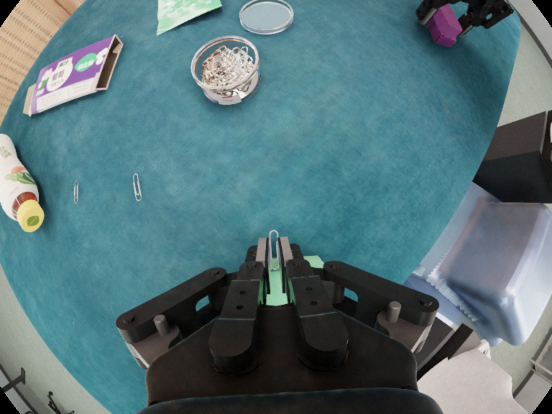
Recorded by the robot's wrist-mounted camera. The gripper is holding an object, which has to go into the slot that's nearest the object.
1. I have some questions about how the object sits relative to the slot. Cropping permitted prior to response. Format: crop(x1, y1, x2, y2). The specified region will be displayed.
crop(200, 210, 300, 310)
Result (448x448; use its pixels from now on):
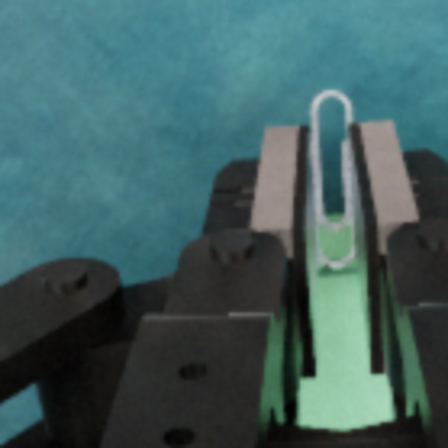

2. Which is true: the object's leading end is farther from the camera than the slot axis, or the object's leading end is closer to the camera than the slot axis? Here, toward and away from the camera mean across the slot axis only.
Closer

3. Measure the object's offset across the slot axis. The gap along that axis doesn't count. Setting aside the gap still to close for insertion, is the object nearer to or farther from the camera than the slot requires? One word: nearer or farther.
nearer

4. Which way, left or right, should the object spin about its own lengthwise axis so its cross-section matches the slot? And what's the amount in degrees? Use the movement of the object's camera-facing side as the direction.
Unclear from this view: probably between 24° left and 8° right. A closer look or another angle would help.

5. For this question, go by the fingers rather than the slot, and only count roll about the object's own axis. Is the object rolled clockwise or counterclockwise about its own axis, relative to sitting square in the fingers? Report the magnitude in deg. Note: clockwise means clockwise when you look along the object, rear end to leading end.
Unclear from this view: probably between 14° clockwise and 18° counterclockwise. I'd look again from closer, or from another side.
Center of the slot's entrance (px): (347, 262)
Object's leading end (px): (337, 267)
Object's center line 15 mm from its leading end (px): (332, 173)
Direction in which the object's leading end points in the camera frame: [0.06, 1.00, -0.05]
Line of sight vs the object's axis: 77°
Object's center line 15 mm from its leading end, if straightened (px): (333, 174)
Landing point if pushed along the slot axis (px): (337, 278)
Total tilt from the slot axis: 4°
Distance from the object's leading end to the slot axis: 9 mm
